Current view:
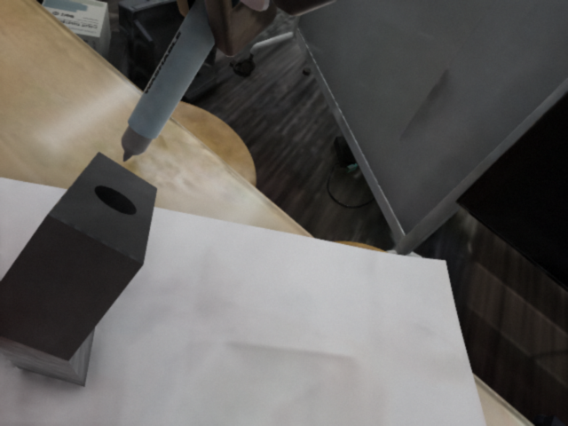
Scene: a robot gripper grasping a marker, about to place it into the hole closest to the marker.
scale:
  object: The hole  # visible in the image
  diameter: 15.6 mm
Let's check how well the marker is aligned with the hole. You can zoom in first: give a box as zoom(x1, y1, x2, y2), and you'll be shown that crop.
zoom(20, 30, 200, 210)
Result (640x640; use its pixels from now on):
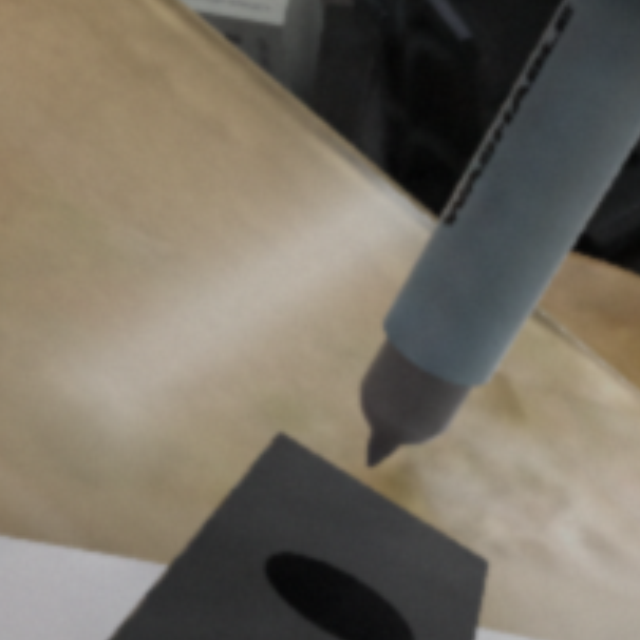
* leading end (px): [369, 465]
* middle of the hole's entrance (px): [341, 603]
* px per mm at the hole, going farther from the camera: 3.9
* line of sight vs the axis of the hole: 68 deg
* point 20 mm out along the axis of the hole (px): [459, 443]
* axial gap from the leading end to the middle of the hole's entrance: 12 mm
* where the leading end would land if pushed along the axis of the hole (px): [300, 560]
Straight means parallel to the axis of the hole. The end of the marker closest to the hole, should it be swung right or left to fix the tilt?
It should be swung left.
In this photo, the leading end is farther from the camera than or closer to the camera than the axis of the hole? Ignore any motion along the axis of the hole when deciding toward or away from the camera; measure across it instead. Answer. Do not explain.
farther
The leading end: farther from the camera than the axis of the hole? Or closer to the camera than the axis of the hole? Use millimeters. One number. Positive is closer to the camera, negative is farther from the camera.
-4
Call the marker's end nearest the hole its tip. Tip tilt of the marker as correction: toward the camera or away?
As correction, the tip should be tilted 15° toward the camera.
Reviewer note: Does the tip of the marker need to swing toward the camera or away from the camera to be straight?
The tip needs to swing 15° toward the camera.
